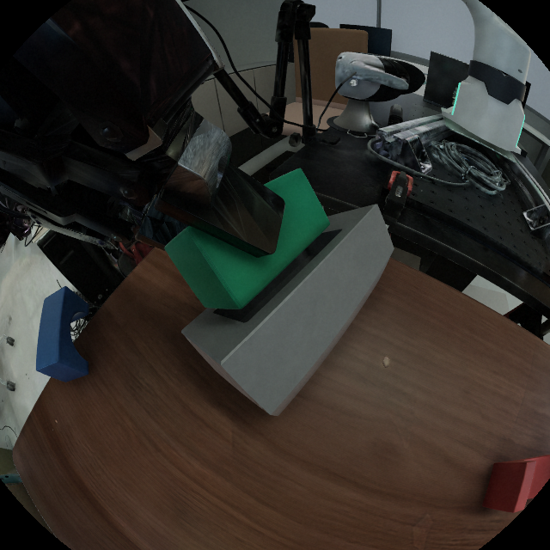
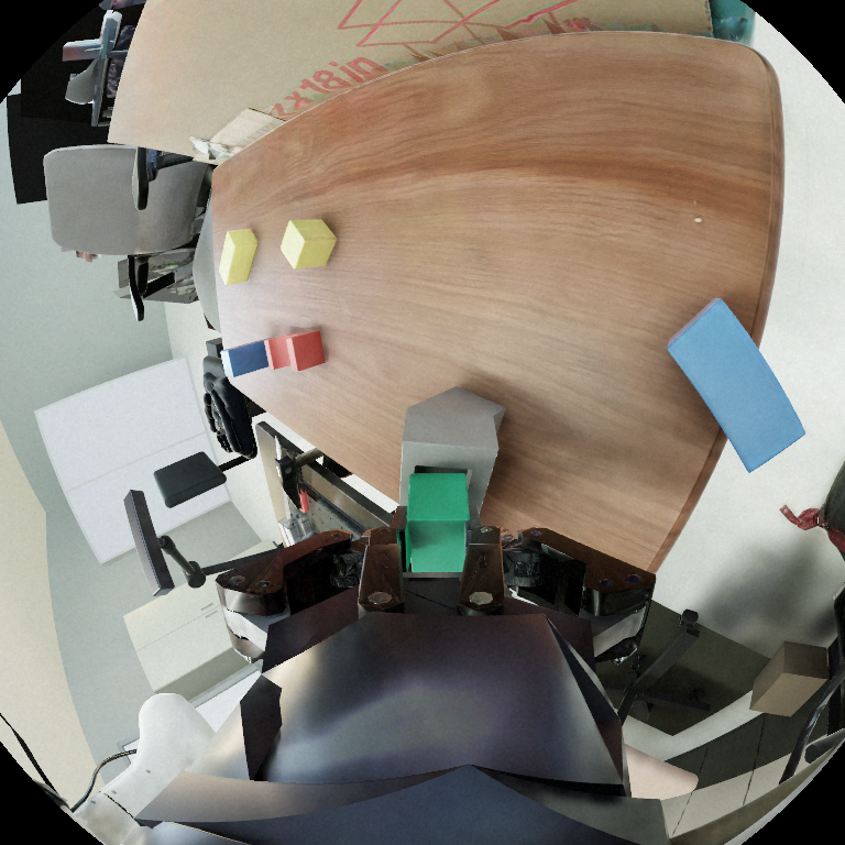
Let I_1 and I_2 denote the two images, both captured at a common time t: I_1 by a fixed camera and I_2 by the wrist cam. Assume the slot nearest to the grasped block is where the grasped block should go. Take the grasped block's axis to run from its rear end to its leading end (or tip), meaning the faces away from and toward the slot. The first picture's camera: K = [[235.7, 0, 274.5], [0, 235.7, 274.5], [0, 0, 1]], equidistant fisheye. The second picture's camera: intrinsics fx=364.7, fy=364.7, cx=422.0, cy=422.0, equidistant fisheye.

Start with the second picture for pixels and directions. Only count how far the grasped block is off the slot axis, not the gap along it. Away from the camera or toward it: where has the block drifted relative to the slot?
Toward it

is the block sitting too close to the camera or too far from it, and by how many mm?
too close to the camera, 1.8 mm

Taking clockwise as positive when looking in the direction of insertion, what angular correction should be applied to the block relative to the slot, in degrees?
6°

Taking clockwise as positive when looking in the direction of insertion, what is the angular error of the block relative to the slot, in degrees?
-6°
